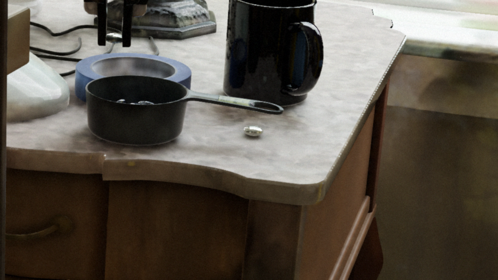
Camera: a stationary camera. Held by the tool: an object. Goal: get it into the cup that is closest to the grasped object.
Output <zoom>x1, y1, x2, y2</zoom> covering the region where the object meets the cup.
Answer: <zoom>0, 0, 240, 240</zoom>
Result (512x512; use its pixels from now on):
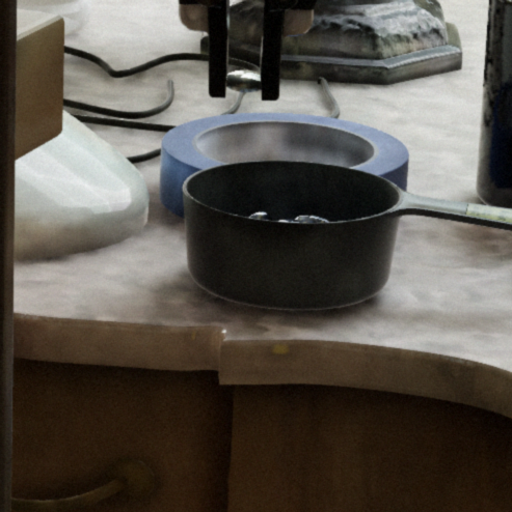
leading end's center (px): (245, 90)
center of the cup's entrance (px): (293, 191)
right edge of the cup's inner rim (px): (399, 197)
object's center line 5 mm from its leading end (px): (245, 78)
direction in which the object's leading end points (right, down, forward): [-0.07, 0.95, 0.32]
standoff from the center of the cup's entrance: 37 mm
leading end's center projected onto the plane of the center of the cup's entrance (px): (240, 181)
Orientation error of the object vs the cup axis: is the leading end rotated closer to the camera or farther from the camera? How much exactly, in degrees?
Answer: farther, 0.1°
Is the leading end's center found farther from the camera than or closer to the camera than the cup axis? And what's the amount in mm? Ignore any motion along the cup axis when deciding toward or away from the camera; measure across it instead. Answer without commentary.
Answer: farther, 9 mm
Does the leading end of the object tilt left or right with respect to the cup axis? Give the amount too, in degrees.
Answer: right, 0.7°
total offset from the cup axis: 23 mm
